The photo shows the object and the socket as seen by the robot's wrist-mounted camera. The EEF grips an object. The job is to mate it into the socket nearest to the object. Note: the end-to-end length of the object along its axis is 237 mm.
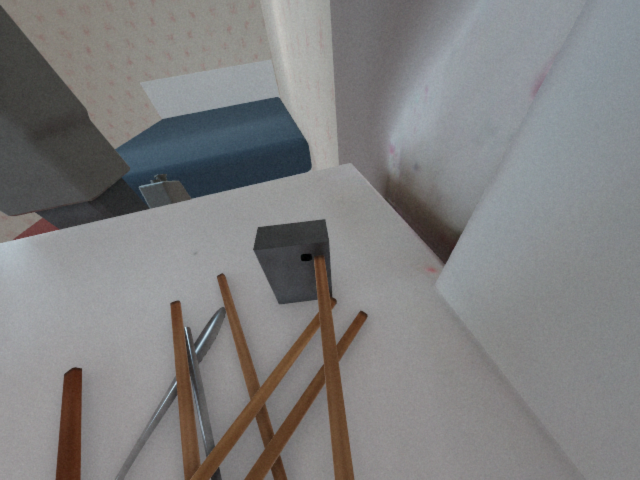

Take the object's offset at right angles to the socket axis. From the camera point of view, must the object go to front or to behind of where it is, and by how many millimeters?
To behind, 2.6 mm
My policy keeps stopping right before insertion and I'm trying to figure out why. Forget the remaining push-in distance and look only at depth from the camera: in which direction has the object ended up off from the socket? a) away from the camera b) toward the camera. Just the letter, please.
b
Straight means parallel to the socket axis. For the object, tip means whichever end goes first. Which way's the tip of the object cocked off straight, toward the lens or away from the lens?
Toward
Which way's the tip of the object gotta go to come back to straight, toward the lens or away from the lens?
Away
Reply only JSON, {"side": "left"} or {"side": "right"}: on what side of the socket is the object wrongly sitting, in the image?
{"side": "right"}
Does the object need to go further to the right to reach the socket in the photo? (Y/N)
N
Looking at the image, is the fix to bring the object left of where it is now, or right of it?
The fix is to bring it left.
